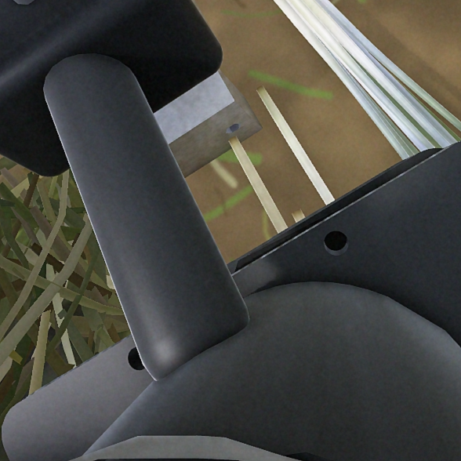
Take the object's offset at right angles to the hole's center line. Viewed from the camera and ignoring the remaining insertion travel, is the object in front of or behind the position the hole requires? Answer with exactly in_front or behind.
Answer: behind
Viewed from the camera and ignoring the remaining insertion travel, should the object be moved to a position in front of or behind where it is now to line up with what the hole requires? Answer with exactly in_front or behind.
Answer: in_front
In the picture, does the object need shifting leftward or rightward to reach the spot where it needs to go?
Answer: It needs shifting rightward.
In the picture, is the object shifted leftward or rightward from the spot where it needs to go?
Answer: It's shifted leftward.
